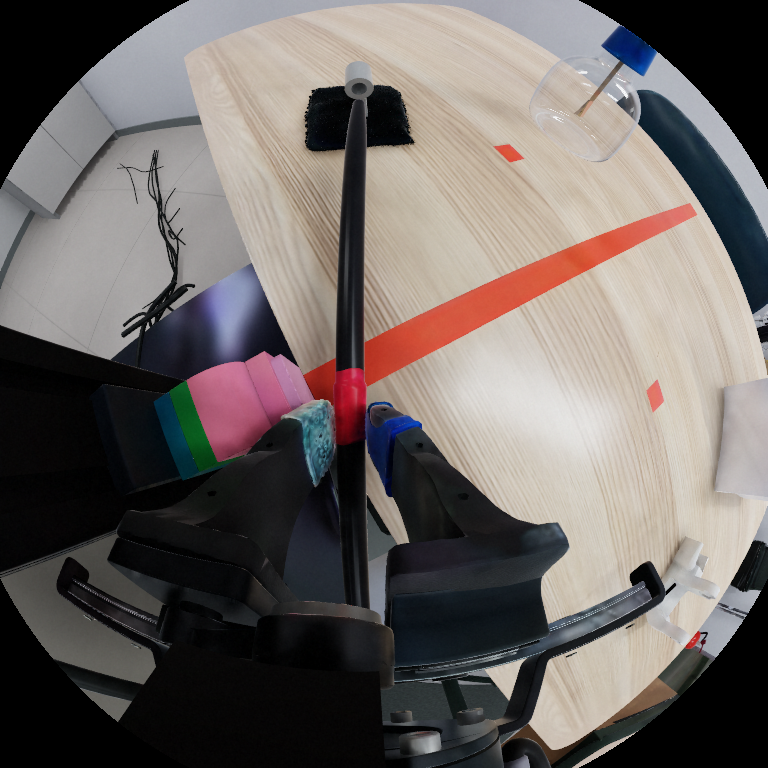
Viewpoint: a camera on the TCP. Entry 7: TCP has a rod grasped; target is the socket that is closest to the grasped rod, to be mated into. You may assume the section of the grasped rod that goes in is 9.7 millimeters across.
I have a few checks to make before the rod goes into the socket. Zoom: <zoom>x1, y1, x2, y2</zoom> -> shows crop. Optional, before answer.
<zoom>320, 50, 420, 150</zoom>
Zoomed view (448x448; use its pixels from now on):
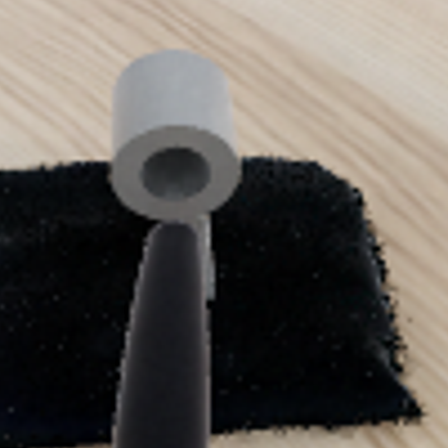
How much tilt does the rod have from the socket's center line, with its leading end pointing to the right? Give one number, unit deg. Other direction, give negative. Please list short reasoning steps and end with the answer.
Leading end at (174, 232)
30 mm back along its center line: (166, 345)
If it were straight, that would be at (180, 334)
The difference has a component of 14.9 px to the left
At about 7.84 px/mm, that's 14.9 / 7.84 = 1.9 mm
Its tail end leans asin(1.9 / 30) = 4° that way, so its leading end points to the right
So: +4
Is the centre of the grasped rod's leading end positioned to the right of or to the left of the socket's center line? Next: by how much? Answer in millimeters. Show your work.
Leading end at (174, 232), socket at (175, 174)
Gap along the axis ≈ 21.2 mm
Pushed straight in, it lands at (171, 174)
Its miss has a component of 3.8 px to the left
Scale that way ≈ 6.66 px/mm
Offset = 3.8 / 6.66 = 0.6 mm
So: left, 0.6 mm
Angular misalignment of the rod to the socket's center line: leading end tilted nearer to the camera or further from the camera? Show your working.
If it were straight, the rod would be seen about 29° from end-on
It's seen about 33° from end-on
Its tail end leans 33 - 29 = 4° further from the camera, so its leading end points nearer to the camera
So: nearer
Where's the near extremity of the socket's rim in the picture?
(173, 147)
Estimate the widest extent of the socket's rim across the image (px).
71 px
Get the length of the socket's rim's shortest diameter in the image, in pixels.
53 px
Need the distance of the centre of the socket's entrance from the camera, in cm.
23.7 cm
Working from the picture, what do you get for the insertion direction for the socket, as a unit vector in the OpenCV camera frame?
[-0.07, -0.99, 0.10]
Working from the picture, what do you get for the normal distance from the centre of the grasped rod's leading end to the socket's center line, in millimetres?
0.6 mm
